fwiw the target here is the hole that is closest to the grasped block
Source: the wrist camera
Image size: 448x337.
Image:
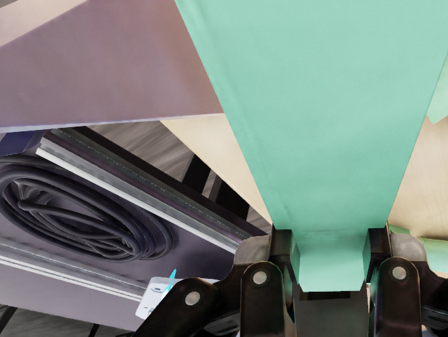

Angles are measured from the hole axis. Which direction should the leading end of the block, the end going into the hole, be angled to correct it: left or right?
right
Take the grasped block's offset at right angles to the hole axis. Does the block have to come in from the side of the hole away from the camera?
No
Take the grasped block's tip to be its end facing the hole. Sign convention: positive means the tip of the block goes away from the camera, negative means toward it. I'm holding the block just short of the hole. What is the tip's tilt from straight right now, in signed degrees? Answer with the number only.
13
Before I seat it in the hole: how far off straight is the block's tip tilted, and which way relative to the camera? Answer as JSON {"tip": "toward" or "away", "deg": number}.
{"tip": "away", "deg": 13}
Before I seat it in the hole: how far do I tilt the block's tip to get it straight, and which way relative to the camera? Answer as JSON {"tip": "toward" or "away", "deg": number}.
{"tip": "toward", "deg": 13}
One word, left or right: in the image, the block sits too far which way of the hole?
right
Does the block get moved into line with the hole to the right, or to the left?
left
